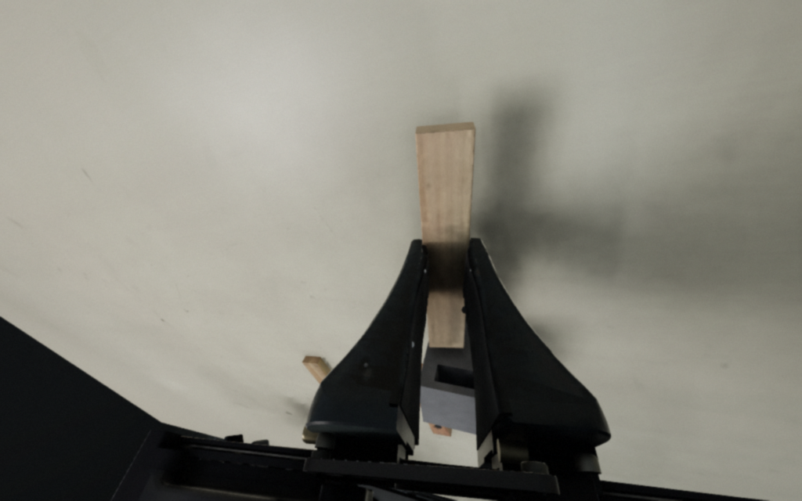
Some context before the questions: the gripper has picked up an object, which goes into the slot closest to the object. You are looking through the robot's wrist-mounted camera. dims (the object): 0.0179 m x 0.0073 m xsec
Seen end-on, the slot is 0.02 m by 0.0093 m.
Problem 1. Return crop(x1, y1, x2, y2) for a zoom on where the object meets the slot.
crop(330, 260, 540, 470)
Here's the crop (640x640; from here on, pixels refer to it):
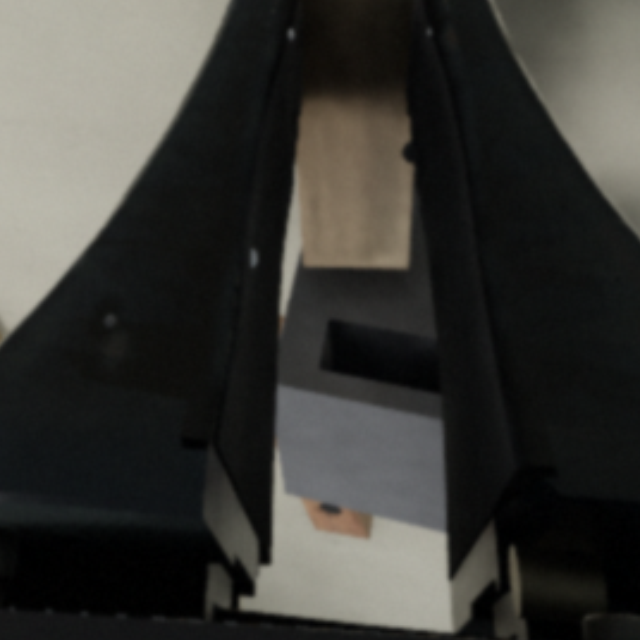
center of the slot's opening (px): [383, 355]
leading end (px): [355, 250]
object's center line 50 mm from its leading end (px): [353, 34]
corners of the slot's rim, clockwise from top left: [328, 318], [448, 341], [443, 395], [318, 369]
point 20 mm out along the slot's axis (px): [382, 284]
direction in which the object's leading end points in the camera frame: [0.10, 0.79, 0.60]
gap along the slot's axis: 7.1 mm
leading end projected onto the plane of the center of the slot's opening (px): [356, 274]
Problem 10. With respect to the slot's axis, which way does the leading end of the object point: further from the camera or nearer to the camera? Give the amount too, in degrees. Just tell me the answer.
0 degrees
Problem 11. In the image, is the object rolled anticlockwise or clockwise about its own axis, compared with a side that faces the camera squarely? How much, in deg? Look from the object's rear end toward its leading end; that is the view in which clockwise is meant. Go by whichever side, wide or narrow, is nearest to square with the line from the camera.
anticlockwise, 1 degree
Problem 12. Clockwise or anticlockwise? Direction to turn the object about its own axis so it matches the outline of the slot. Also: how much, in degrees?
clockwise, 11 degrees
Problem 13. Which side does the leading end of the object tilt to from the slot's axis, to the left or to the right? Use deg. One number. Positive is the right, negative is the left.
-1
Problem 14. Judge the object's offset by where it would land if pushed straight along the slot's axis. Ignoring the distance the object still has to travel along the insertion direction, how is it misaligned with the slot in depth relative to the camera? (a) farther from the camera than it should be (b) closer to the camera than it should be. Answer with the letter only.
a
